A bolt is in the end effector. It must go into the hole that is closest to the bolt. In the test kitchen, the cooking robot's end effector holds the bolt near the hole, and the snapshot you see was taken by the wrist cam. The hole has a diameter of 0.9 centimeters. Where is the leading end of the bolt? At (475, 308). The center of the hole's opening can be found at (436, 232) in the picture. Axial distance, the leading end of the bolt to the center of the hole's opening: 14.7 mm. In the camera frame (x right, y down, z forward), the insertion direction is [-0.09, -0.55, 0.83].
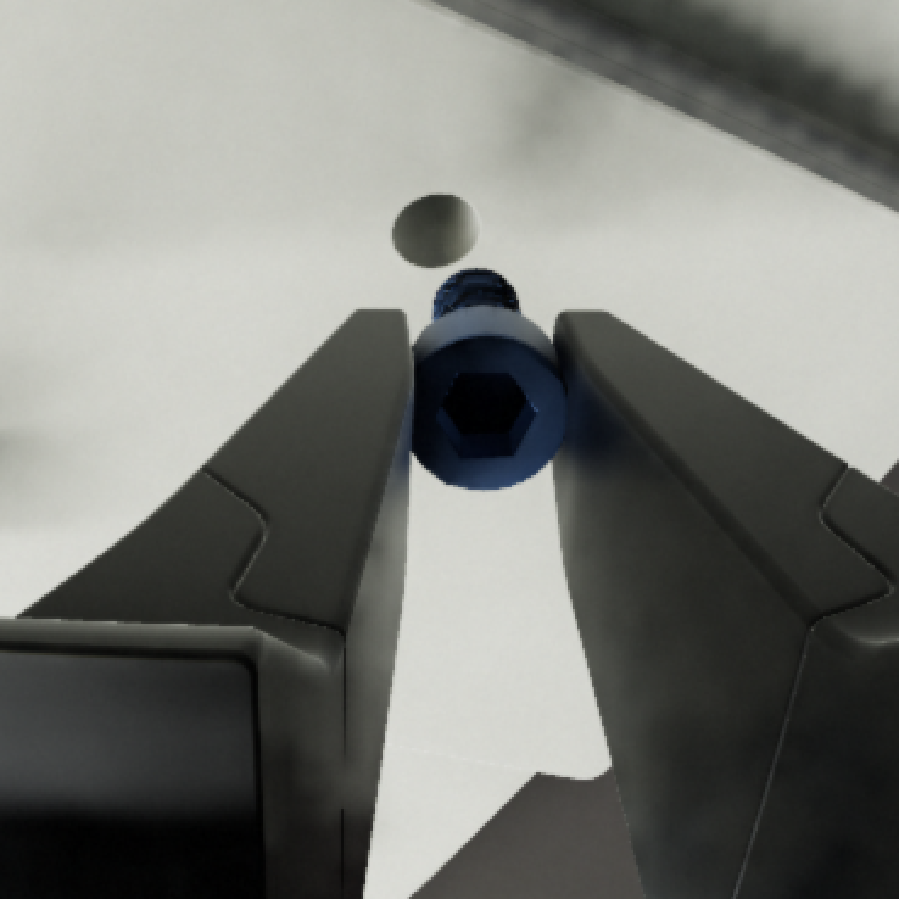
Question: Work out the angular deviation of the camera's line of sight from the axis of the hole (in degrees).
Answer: 35°
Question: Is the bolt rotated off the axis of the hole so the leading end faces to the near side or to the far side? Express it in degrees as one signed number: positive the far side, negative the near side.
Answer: +22
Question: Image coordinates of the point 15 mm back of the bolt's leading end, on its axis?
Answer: (480, 359)
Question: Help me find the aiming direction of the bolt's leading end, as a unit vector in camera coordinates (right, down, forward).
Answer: [0.07, -0.22, 0.97]
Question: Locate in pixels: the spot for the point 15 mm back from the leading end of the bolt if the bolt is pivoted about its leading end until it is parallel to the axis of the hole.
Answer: (504, 413)
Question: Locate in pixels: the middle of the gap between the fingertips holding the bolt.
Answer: (460, 372)
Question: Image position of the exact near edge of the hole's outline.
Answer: (426, 196)
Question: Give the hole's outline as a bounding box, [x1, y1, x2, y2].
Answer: [393, 195, 479, 267]
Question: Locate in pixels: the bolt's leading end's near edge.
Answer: (465, 266)
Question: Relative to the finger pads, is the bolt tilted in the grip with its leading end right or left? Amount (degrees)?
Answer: Right, 4°
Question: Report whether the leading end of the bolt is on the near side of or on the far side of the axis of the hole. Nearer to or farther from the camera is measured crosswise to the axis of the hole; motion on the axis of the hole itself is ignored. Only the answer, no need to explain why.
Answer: Near side
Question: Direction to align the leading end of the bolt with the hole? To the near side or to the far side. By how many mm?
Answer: Far side, 0.8 mm
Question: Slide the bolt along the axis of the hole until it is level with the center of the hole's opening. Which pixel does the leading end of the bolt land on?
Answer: (451, 221)
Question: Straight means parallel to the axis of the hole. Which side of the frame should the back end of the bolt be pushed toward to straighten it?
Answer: Right
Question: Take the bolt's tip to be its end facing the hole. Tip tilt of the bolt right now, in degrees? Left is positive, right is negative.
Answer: -3°
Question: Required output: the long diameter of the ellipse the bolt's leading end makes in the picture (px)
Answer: 87 px
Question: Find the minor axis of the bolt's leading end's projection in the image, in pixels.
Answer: 83 px
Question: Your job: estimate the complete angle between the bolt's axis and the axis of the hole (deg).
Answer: 23°
